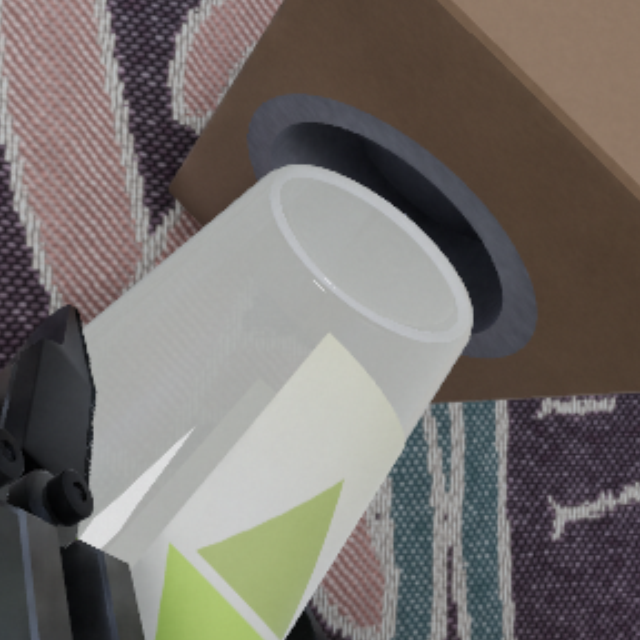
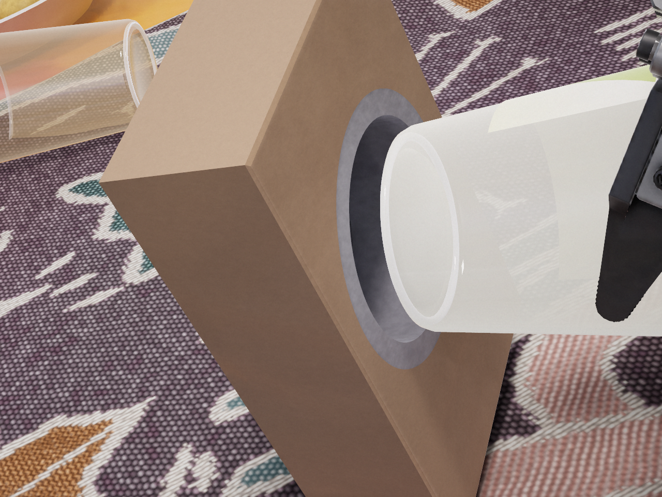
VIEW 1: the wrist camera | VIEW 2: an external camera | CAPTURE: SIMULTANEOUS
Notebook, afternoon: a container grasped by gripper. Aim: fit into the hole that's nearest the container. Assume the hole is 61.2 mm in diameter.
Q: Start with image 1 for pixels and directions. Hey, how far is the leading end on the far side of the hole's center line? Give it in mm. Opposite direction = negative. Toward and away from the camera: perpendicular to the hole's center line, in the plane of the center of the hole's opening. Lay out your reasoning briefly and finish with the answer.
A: Image 1: leading end at [363, 248], hole at [375, 232]
Image 2: leading end at [415, 232], hole at [399, 228]
Let g be the gap along the axis, d the offset away from image 1's camera, and s the offset to the right in image 1
s ≈ 0.4 mm
In image 1 it looks 4.3 mm out along the axis: 0.89 g + 0.45 d = 4.3
In image 2 it looks 1.5 mm across the axis (down is positive): 0.62 d - 0.79 s = 1.5
Solving: g = 3.4 mm, d = 2.9 mm
Final answer: +2.9

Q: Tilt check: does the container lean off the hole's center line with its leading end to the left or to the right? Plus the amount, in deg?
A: left, 3°
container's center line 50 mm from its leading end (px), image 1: [218, 420]
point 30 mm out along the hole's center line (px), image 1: [286, 327]
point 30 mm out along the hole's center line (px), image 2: [504, 218]
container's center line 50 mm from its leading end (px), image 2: [596, 209]
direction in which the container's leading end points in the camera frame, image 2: [-0.90, 0.12, 0.41]
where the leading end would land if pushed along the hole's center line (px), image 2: [403, 233]
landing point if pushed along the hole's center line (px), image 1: [373, 238]
